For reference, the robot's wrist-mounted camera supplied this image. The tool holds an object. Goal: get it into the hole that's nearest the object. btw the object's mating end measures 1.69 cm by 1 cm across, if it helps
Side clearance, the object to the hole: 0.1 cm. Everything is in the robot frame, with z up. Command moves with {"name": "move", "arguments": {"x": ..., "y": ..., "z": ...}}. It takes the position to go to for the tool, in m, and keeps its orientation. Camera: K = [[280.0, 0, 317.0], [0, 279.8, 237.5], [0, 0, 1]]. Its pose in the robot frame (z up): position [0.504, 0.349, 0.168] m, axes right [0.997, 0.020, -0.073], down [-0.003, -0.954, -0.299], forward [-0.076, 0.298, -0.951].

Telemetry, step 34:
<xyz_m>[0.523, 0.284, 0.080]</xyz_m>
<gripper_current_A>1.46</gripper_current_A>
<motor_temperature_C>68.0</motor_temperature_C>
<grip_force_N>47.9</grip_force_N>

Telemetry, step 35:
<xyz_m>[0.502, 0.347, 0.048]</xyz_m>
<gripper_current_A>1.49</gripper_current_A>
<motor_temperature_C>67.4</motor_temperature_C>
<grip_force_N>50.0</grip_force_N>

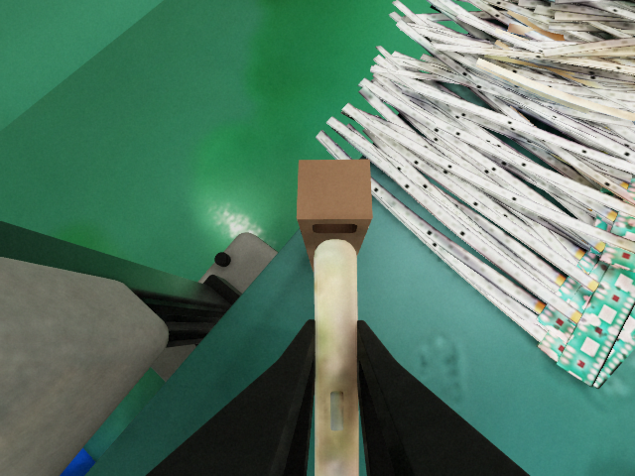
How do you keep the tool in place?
{"name": "move", "arguments": {"x": 0.502, "y": 0.347, "z": 0.048}}
